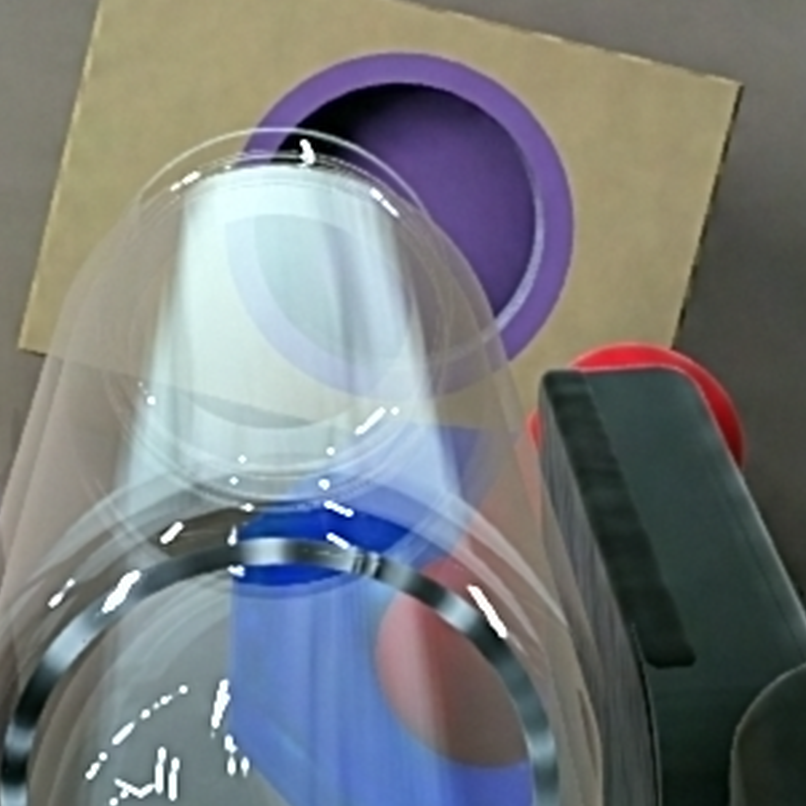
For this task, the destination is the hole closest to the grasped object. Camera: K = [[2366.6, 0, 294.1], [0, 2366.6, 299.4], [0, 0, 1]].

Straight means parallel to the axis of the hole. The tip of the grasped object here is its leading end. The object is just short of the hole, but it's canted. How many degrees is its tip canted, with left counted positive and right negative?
+3°
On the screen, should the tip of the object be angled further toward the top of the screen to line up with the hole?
No
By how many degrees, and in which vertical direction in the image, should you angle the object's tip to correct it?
12° down
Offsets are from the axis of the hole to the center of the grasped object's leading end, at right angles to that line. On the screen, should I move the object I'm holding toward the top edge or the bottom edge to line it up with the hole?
top
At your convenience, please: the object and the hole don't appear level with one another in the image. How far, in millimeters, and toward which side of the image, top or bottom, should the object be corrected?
Toward the top, 2.0 mm
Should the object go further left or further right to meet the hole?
right
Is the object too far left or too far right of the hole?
left
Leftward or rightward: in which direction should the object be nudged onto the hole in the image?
Rightward
